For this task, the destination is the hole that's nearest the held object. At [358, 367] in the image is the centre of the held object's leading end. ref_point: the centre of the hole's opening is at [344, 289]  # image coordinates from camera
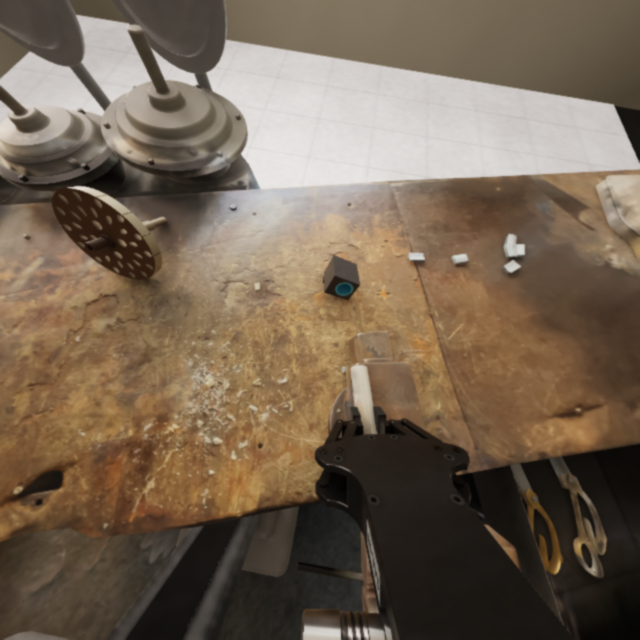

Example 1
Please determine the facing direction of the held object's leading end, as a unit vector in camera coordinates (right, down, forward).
[-0.01, -0.83, 0.55]
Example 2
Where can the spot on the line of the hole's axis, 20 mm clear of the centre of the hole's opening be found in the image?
[345, 299]
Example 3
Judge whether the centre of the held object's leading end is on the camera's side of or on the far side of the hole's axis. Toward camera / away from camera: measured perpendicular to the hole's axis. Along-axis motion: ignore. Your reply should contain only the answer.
Far side
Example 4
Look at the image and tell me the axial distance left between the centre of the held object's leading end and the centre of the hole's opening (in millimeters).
115.8 mm
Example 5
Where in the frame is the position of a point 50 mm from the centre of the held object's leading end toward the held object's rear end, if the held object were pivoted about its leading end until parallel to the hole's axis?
[364, 417]
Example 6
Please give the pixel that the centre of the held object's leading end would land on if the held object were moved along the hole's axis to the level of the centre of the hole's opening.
[349, 295]
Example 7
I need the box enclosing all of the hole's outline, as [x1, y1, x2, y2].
[337, 283, 351, 294]
